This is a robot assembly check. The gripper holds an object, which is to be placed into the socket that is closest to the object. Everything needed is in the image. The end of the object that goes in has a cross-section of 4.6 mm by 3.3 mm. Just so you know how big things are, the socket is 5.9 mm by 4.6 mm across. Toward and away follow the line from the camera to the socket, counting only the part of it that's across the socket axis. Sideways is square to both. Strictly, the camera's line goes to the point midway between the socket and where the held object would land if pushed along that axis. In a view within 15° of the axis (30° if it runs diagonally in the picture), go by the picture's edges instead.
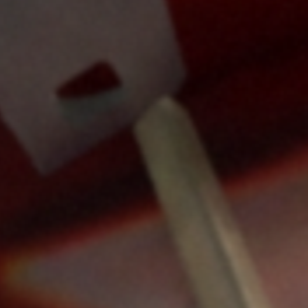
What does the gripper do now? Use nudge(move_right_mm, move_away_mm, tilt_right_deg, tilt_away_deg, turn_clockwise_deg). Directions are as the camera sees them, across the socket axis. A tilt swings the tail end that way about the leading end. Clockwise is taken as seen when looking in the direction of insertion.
nudge(-4.1, -4.2, 5, 0, 17)
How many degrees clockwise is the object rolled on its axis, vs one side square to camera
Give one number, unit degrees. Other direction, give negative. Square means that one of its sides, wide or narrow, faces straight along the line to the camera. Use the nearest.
-26
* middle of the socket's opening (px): (89, 93)
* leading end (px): (160, 121)
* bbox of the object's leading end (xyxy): [130, 94, 191, 148]
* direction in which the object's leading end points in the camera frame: [-0.18, -0.49, 0.85]
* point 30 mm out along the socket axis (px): (189, 270)
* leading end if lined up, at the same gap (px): (98, 109)
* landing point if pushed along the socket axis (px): (150, 105)
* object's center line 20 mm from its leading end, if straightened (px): (231, 236)
